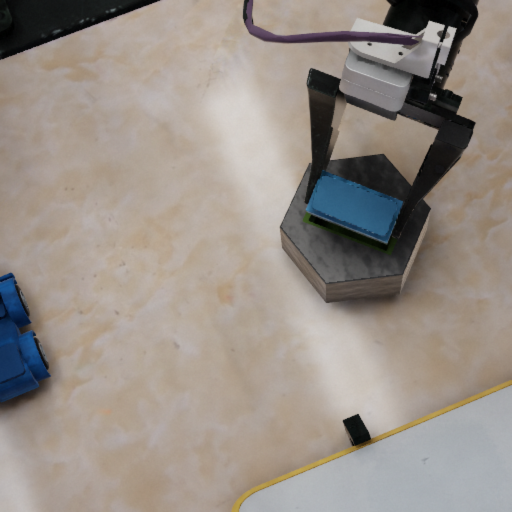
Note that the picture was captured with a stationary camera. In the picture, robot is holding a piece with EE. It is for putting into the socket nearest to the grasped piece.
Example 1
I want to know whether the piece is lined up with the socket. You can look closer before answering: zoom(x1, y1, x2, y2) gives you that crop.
zoom(250, 130, 430, 310)
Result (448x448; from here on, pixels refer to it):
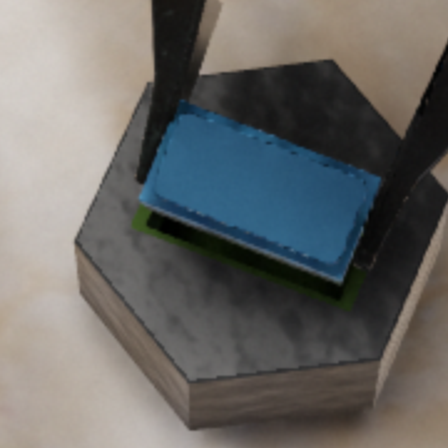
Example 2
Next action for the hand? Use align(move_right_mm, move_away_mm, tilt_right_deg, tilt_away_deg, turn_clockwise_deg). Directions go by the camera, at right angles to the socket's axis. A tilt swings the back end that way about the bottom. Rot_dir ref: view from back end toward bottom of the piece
align(-0.1, -1.6, 2, 18, 0)
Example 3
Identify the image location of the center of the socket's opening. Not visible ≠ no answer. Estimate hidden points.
[261, 217]
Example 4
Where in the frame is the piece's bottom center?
[262, 198]
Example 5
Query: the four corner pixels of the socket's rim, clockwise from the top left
[185, 136], [379, 209], [339, 300], [145, 226]
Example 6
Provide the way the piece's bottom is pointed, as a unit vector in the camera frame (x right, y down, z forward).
[0.11, 0.04, 0.99]
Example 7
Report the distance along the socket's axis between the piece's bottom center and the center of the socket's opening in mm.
12 mm
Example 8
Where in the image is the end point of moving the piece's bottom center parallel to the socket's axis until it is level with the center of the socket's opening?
[262, 213]
